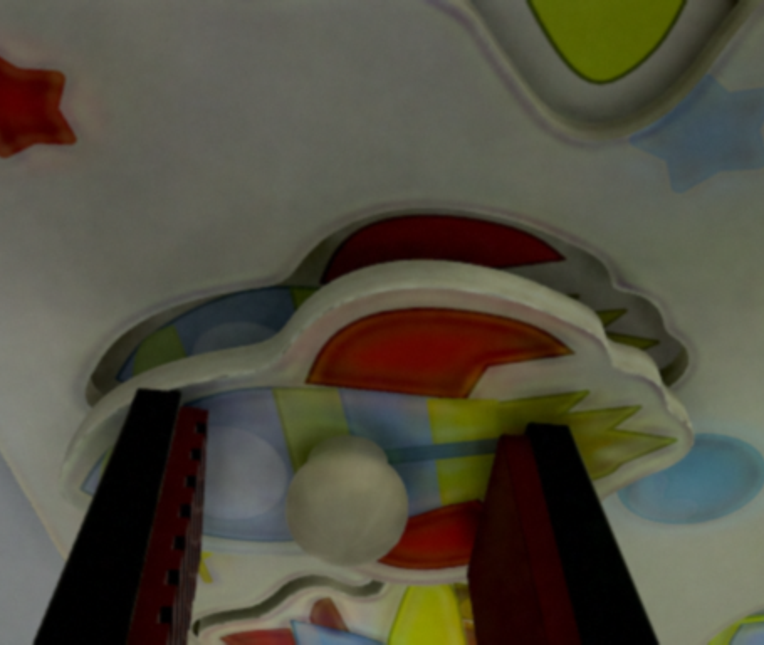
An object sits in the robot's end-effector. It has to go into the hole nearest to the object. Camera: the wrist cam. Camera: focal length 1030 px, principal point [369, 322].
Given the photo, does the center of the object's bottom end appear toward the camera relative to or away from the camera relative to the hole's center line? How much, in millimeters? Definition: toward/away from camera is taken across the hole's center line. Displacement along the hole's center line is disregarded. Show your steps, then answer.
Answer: Leading end at [375, 429], hole at [384, 374]
Gap along the axis ≈ 8.1 mm
Pushed straight in, it lands at [376, 378]
Its miss has a component of 4.2 px away from the camera
Scale that way ≈ 5.85 px/mm
Offset = 4.2 / 5.85 = 0.7 mm
Final answer: 0.7 mm away
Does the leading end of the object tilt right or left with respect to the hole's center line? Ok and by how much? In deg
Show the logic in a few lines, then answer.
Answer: Leading end at [375, 429]
10 mm back along its center line: [376, 496]
If it were straight, that would be at [373, 500]
The difference has a component of 2.4 px right
At about 9.37 px/mm, that's 2.4 / 9.37 = 0.3 mm
Its tail end leans asin(0.3 / 10) = 2° that way, so its leading end points left
Final answer: 2° left
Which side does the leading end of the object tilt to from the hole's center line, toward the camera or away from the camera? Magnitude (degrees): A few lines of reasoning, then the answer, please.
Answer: If it were straight, the object would be seen about 49° from end-on
It's seen about 45° from end-on
Its tail end leans 49 - 45 = 4° toward the camera, so its leading end points away from the camera
Final answer: 4° away
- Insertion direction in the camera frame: [0.02, -0.68, 0.74]
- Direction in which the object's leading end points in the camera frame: [-0.01, -0.63, 0.78]
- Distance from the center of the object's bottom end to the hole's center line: 1.2 mm
